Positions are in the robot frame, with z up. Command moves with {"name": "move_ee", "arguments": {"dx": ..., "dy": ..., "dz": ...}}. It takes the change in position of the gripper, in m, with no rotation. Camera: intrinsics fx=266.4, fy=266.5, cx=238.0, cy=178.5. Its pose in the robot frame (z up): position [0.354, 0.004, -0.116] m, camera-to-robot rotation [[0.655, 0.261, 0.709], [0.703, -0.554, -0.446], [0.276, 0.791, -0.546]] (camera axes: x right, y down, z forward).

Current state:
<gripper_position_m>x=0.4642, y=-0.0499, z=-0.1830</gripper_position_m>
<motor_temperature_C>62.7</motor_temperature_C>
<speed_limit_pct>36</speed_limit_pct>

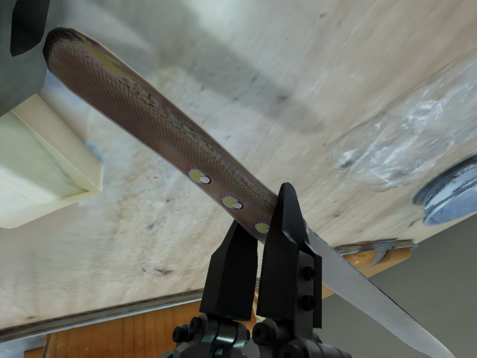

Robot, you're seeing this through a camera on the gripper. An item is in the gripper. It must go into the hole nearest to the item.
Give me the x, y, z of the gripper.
x=0.4642, y=-0.0499, z=-0.1830

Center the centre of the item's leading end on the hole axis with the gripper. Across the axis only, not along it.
{"name": "move_ee", "arguments": {"dx": -0.0016, "dy": 0.0017, "dz": 0.0030}}
